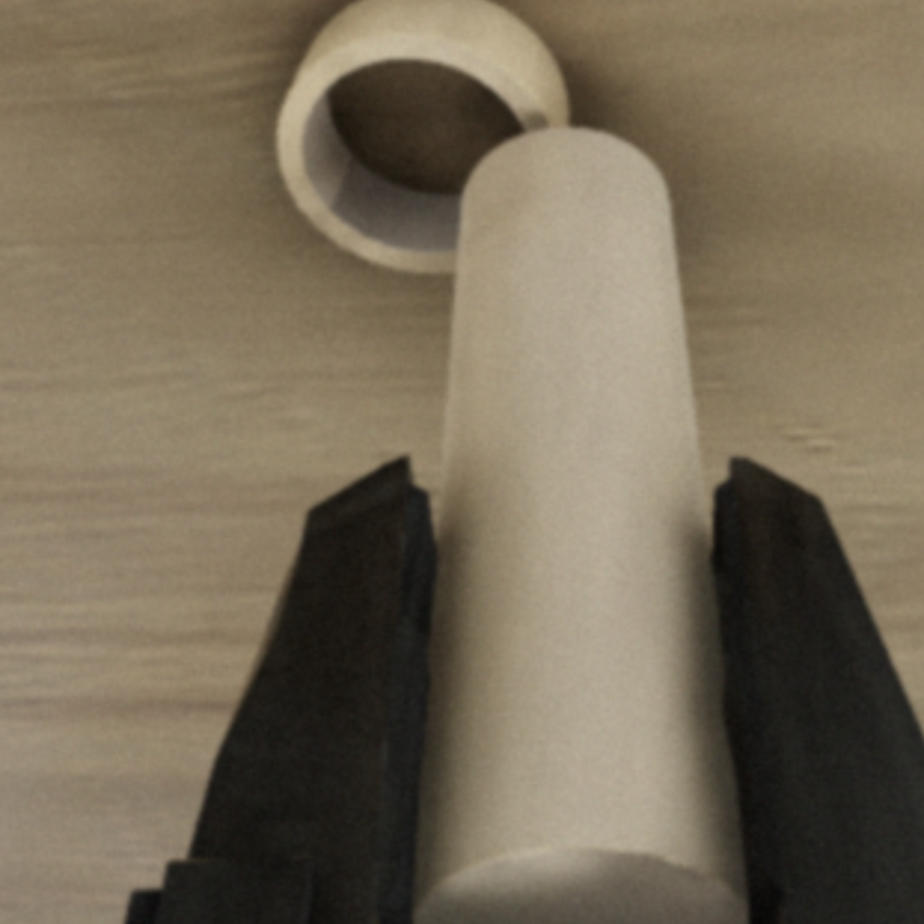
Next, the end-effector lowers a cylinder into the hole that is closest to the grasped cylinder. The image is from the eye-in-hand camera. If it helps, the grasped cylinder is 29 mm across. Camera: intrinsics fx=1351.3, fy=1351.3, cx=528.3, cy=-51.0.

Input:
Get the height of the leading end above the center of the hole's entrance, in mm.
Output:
2.5 mm

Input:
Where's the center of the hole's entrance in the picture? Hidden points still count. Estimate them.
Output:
(416, 159)

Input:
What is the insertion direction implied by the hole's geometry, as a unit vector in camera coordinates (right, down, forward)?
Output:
[0.11, -0.43, 0.89]

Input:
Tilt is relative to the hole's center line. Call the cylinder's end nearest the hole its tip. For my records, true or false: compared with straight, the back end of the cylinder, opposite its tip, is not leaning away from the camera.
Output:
False

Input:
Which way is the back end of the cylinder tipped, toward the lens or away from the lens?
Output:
Away from the lens

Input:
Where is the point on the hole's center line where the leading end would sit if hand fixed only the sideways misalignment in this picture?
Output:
(413, 169)

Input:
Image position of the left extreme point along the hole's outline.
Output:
(303, 133)

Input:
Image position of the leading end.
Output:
(565, 208)

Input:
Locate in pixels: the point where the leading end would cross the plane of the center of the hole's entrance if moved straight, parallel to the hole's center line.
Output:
(566, 197)

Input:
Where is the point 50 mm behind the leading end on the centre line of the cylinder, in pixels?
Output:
(572, 519)

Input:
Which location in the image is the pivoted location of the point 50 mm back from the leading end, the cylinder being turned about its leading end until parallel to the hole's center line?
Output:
(526, 491)

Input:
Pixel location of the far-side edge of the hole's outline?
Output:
(399, 249)

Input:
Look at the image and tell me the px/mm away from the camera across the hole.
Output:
5.8

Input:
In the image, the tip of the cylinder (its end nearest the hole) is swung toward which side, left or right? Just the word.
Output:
left

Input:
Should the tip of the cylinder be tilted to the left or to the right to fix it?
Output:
The tip should be tilted to the right.
